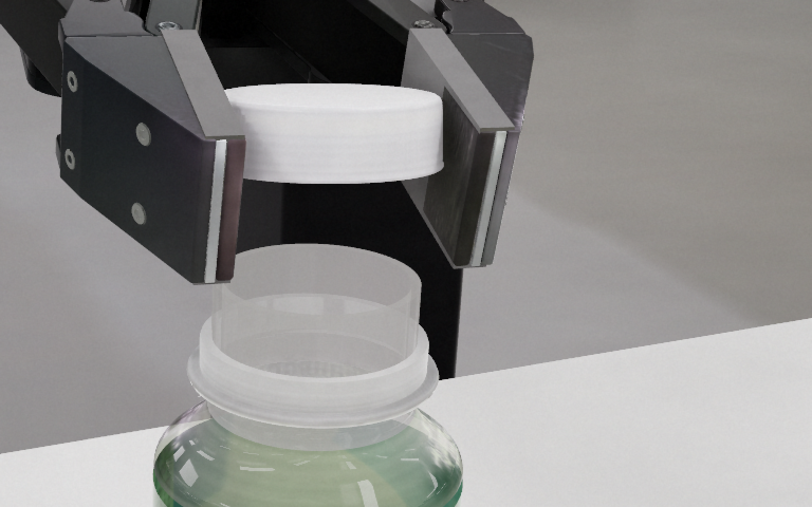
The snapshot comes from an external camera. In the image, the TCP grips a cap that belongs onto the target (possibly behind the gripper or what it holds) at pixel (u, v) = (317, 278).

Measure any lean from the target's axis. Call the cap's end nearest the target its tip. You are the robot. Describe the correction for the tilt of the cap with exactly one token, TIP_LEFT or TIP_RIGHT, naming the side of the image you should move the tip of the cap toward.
TIP_LEFT

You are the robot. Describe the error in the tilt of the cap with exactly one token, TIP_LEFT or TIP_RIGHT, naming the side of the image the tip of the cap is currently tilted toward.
TIP_RIGHT

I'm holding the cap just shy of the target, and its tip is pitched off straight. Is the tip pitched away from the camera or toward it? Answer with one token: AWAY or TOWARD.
TOWARD

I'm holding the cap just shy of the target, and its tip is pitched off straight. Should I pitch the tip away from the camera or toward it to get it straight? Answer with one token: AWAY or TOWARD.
AWAY

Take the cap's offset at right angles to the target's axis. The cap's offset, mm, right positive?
0.6 mm

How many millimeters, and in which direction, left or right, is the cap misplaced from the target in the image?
0.6 mm, right

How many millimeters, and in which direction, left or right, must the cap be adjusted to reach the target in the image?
0.6 mm, left

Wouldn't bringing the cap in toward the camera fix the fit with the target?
Yes
